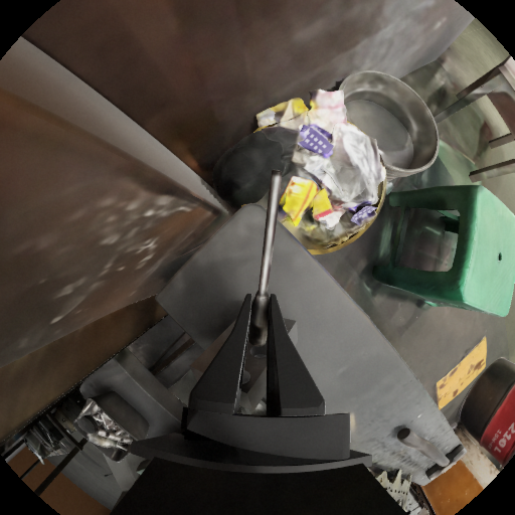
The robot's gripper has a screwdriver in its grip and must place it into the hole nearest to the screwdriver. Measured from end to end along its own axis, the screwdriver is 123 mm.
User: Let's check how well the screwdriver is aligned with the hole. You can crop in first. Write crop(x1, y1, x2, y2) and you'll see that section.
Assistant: crop(200, 270, 310, 380)
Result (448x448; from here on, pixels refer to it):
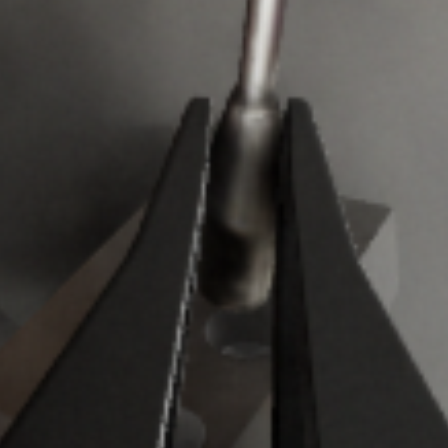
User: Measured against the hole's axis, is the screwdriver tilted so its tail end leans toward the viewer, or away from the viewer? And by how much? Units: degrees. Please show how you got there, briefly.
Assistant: If it were straight, the screwdriver would be seen about 47° from end-on
It's seen about 39° from end-on
Its tail end leans 47 - 39 = 8° toward the viewer, so its leading end points away from the viewer
Answer: 8° toward
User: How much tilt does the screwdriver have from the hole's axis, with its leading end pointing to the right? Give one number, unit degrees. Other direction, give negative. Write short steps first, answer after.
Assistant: Leading end at (230, 286)
50 mm back along its center line: (257, 84)
If it were straight, that would be at (188, 63)
The difference has a component of 63.5 px to the right
At about 6.36 px/mm, that's 63.5 / 6.36 = 10.0 mm
Its tail end leans asin(10.0 / 50) = 12° that way, so its leading end points to the left
Answer: -12
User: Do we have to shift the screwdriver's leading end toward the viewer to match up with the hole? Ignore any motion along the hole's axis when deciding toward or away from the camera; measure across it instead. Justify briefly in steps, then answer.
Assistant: Leading end at (230, 286), hole at (242, 331)
Gap along the axis ≈ 9.1 mm
Pushed straight in, it lands at (236, 318)
Its miss has a component of 14.1 px away from the viewer
Scale that way ≈ 3.58 px/mm
Offset = 14.1 / 3.58 = 3.9 mm
Answer: yes
